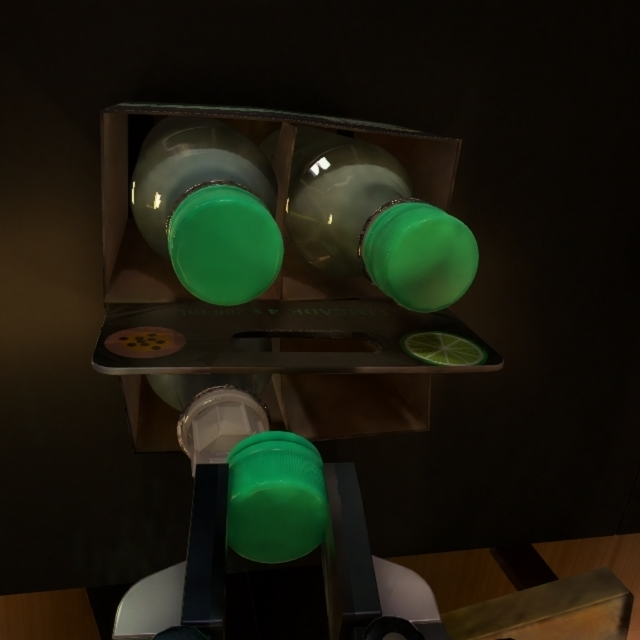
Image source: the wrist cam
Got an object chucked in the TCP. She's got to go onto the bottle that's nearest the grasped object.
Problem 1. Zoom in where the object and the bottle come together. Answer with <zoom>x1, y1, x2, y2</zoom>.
<zoom>140, 300, 420, 580</zoom>
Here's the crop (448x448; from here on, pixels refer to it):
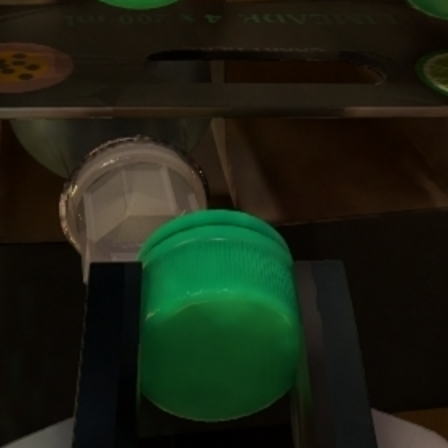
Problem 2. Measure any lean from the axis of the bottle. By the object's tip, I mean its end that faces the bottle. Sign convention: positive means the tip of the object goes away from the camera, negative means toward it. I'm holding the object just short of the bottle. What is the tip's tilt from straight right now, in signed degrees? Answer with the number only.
-4
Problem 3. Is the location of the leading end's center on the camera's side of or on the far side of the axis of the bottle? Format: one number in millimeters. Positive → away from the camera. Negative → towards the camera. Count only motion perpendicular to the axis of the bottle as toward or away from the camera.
-0.6
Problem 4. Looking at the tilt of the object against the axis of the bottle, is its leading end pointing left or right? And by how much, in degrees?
right, 8°
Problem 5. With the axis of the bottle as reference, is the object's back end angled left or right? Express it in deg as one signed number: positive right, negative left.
-8
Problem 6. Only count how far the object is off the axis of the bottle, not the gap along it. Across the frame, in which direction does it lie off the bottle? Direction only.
right
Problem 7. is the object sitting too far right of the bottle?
yes
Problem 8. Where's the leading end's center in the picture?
(213, 273)
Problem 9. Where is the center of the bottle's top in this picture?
(146, 259)
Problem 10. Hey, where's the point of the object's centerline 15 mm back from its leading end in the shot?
(218, 344)
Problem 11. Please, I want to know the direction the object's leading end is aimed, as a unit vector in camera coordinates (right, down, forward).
[-0.12, -0.45, 0.88]
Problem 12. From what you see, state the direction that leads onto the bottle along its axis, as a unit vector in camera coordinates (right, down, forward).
[-0.25, -0.36, 0.90]
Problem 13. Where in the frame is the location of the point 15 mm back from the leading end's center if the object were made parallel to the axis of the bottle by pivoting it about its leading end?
(231, 335)
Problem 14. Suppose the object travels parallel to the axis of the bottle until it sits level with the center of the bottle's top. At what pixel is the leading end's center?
(203, 240)
